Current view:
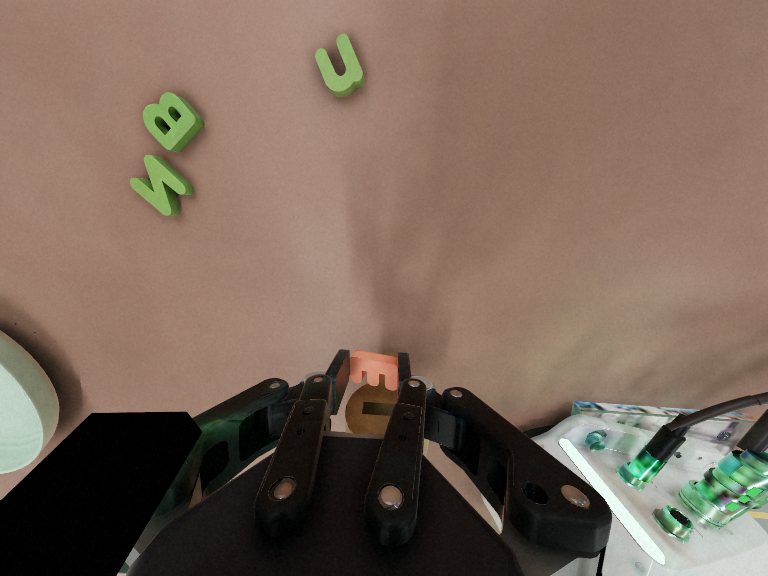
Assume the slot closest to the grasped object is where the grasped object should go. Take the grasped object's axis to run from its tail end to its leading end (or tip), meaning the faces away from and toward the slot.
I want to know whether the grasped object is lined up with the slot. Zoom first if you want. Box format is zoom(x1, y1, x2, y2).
zoom(300, 290, 450, 440)
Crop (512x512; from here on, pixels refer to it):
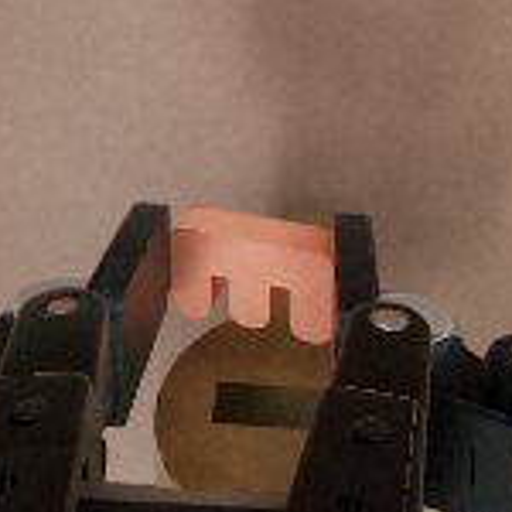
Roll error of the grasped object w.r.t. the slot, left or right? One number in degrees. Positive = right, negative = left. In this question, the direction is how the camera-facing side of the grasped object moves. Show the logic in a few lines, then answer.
Across its leading end, its midline runs from (182, 301) to (330, 333)
Matched to the slot, that would run from (178, 312) to (331, 321)
So it's rolled about 12° left
Answer: -12
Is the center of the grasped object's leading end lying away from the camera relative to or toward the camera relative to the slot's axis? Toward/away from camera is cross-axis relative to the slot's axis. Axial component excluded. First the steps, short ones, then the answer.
Leading end at (254, 317), slot at (302, 407)
Gap along the axis ≈ 12.6 mm
Pushed straight in, it lands at (252, 368)
Its miss has a component of 35.6 px away from the camera
Scale that way ≈ 4.07 px/mm
Offset = 35.6 / 4.07 = 8.7 mm
Answer: away
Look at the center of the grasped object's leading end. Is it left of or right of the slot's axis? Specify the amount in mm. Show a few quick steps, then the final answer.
Leading end at (254, 317), slot at (302, 407)
Gap along the axis ≈ 12.6 mm
Pushed straight in, it lands at (252, 368)
Its miss has a component of 53.1 px left
Scale that way ≈ 5.14 px/mm
Offset = 53.1 / 5.14 = 10.3 mm
Answer: 10.3 mm left
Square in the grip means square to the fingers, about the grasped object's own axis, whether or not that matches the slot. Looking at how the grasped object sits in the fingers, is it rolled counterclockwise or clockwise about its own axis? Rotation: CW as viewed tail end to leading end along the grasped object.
clockwise
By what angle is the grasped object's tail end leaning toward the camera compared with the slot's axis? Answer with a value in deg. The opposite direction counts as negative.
1
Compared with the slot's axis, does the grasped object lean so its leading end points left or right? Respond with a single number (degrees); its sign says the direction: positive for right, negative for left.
1
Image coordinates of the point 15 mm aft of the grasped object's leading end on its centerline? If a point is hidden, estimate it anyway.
(257, 252)
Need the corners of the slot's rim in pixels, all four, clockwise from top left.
(217, 381), (389, 393), (393, 435), (211, 423)
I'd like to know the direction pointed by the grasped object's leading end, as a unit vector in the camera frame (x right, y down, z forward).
[-0.05, 0.94, 0.34]
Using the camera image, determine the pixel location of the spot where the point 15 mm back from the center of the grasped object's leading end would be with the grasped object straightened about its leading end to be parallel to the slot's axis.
(258, 252)
